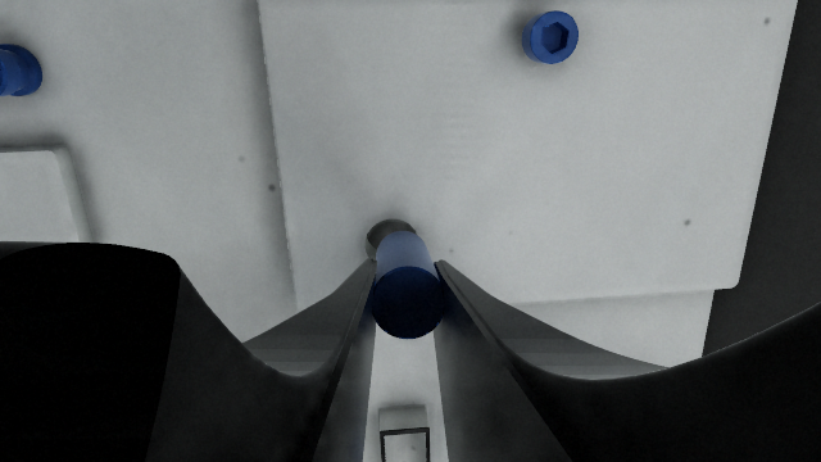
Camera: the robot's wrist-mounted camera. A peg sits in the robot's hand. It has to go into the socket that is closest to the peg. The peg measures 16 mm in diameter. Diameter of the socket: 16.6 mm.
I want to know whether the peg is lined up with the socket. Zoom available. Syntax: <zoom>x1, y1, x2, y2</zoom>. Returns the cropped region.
<zoom>300, 220, 510, 430</zoom>
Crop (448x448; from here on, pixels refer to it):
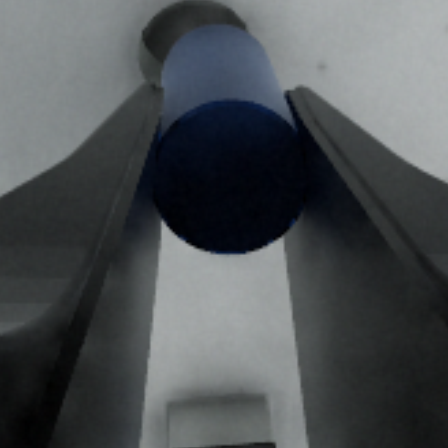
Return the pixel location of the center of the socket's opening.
[195, 54]
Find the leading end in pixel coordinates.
[217, 77]
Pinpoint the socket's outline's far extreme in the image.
[203, 105]
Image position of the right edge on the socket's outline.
[252, 45]
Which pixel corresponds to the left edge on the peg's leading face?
[162, 85]
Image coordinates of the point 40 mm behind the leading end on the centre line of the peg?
[227, 152]
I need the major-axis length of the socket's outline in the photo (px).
115 px
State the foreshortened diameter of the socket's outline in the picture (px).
105 px
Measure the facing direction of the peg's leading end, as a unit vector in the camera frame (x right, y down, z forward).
[-0.04, -0.15, 0.99]
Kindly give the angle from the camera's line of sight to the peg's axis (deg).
12°
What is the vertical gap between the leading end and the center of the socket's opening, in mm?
5 mm
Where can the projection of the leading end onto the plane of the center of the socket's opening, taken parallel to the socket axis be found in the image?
[215, 65]
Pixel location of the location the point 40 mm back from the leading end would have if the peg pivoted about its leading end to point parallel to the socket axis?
[241, 218]
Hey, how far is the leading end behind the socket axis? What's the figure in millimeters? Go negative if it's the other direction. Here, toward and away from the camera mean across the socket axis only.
2
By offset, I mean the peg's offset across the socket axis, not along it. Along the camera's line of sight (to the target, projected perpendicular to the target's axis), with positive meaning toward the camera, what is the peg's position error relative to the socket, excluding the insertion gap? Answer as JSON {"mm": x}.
{"mm": -2}
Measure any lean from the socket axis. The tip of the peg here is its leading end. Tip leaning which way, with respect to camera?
Away from the camera.
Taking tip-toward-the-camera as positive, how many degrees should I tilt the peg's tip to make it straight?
11 degrees
